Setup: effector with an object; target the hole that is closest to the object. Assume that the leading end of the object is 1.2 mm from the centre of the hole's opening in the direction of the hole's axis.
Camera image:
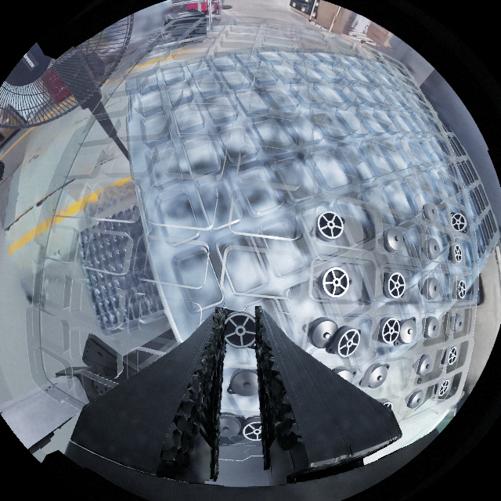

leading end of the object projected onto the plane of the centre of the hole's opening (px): (240, 328)
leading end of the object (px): (240, 328)
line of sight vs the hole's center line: 14°
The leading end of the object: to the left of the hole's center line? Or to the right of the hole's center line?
left
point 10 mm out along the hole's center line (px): (256, 339)
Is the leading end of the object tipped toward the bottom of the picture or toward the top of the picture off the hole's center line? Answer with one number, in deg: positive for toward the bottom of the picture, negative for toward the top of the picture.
2
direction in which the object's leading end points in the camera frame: [-0.05, 0.21, 0.98]
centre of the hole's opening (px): (254, 334)
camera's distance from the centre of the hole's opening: 11.0 cm
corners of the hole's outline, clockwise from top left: (216, 305), (296, 313), (290, 359), (212, 353)
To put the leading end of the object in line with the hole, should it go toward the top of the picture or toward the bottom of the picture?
down
